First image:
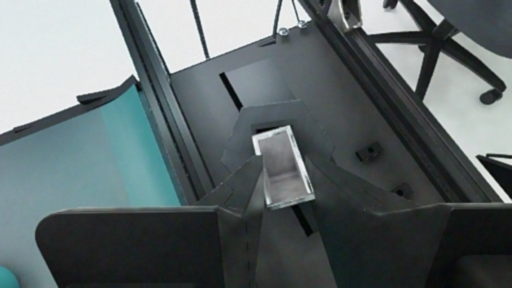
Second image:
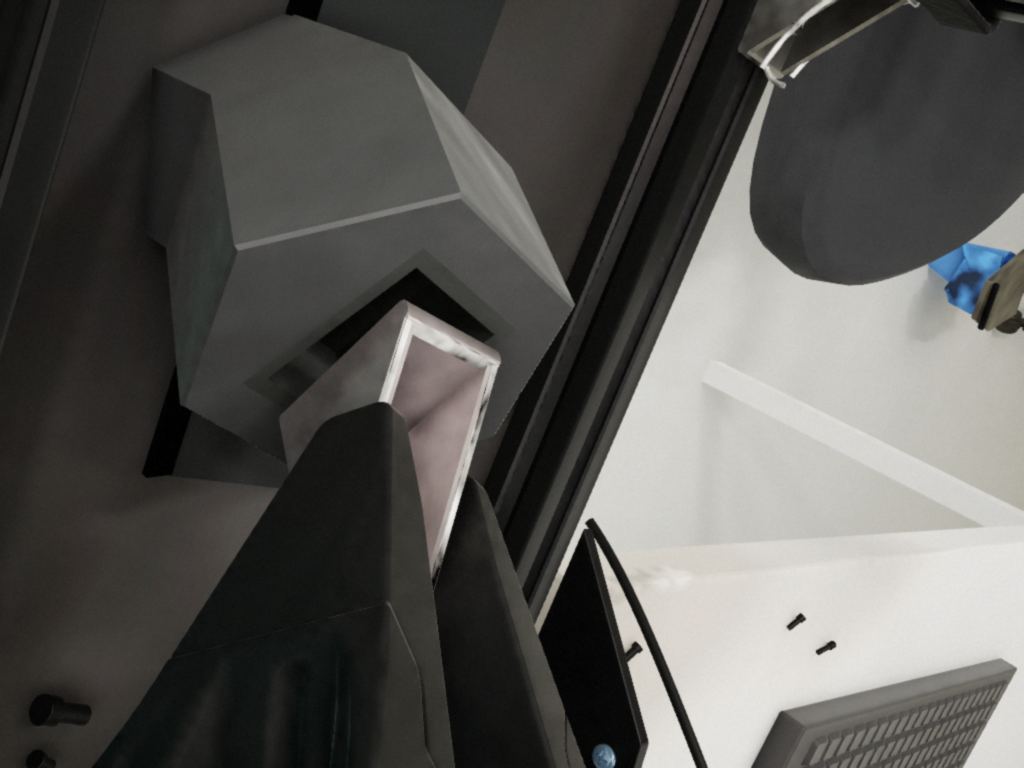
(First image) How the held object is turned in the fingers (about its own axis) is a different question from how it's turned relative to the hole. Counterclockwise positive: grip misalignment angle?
+15°
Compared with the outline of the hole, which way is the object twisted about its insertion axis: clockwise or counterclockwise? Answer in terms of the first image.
It's twisted counterclockwise.
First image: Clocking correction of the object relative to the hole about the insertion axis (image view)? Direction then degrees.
CW 9 deg
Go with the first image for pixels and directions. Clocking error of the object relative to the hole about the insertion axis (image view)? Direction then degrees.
CCW 9 deg
